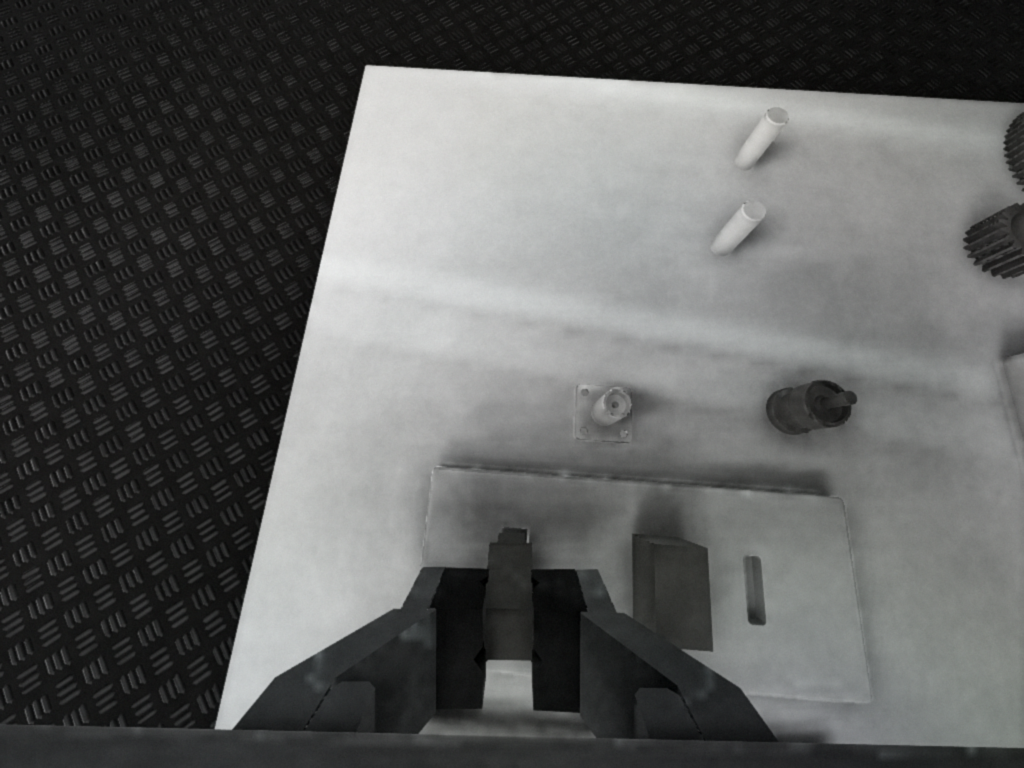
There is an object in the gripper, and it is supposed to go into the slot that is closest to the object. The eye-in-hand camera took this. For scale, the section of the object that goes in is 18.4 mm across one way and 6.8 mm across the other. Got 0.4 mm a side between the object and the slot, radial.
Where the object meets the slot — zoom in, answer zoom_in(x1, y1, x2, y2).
zoom_in(420, 500, 590, 670)
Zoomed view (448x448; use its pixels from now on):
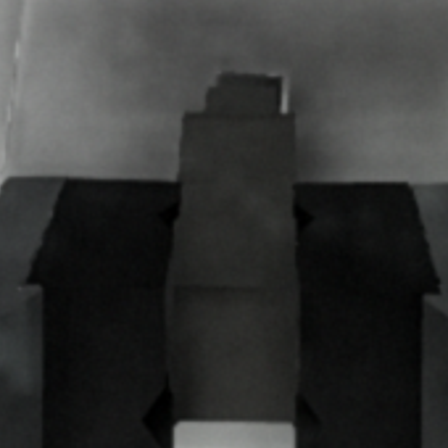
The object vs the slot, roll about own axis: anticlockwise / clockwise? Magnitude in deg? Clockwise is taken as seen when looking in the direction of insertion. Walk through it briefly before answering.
Across its leading end, its midline runs from (207,180) to (276,180)
Matched to the slot, that would run from (208,177) to (276,183)
So it's rolled about 4° anticlockwise
Answer: anticlockwise, 4°
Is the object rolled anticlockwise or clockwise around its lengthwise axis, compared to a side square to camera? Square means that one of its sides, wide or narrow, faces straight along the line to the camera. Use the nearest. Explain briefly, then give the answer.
Across its leading end, its midline runs from (207,180) to (276,180)
Square to the camera, that would run from (208,178) to (276,182)
So it's rolled about 3° anticlockwise
Answer: anticlockwise
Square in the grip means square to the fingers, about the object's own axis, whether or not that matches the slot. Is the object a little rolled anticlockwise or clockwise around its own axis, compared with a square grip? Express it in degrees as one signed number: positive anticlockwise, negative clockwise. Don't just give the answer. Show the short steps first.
Across its leading end, its midline runs from (207,180) to (276,180)
Square in the fingers, that would run from (207,179) to (276,181)
So it's rolled about 0°
Answer: 0
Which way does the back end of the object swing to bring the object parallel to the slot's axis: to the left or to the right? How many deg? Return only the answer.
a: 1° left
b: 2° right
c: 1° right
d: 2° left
b
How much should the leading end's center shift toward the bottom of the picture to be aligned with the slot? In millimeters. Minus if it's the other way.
+0.3
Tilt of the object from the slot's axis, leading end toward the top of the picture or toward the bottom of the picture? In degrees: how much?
up, 13°
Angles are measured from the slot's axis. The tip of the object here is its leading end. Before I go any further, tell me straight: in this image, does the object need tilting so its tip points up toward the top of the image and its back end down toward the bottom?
No
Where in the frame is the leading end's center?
(242,180)
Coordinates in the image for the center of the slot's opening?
(246,175)
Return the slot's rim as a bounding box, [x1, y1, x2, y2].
[201, 70, 289, 285]
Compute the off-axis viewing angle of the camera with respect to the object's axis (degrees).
26°
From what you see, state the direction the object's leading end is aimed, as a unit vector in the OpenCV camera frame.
[0.02, 0.02, 1.00]
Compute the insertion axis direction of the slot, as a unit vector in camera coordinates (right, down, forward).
[0.00, 0.25, 0.97]
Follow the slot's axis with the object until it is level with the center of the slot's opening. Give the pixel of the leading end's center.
(242,172)
